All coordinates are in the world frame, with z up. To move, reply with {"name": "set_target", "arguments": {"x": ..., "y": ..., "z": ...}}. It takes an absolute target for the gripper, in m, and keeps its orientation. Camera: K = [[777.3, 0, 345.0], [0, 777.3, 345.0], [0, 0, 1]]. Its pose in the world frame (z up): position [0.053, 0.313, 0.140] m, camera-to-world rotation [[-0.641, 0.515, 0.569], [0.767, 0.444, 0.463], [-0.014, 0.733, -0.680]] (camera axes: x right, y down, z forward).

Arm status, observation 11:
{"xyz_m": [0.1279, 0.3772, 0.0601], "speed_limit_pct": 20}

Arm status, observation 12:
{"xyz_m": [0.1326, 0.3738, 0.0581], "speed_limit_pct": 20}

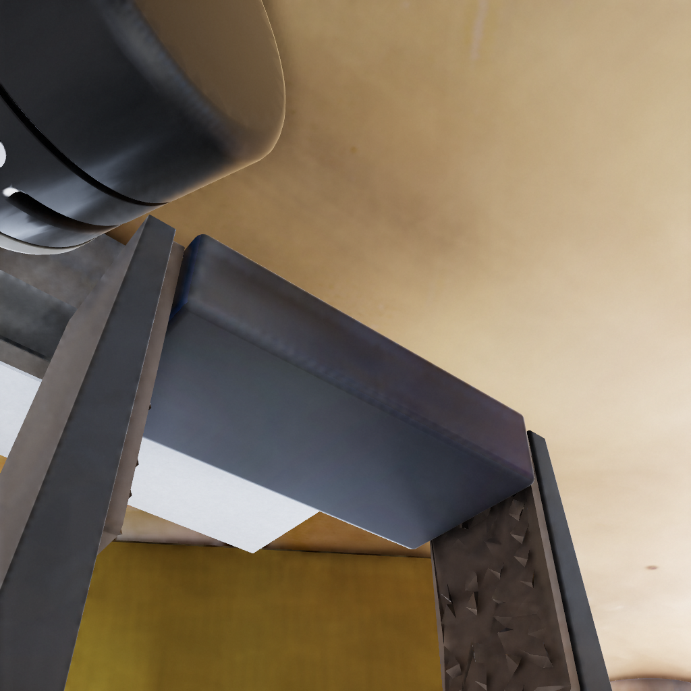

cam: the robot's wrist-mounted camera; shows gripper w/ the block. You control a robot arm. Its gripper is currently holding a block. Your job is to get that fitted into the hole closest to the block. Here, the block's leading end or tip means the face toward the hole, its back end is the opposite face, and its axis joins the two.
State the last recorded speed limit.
20%
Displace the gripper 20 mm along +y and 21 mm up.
{"name": "set_target", "arguments": {"x": 0.1326, "y": 0.3938, "z": 0.0791}}
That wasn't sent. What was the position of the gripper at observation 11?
[0.1279, 0.3772, 0.0601]
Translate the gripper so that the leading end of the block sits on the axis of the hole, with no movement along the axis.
{"name": "set_target", "arguments": {"x": 0.1326, "y": 0.3471, "z": 0.0282}}
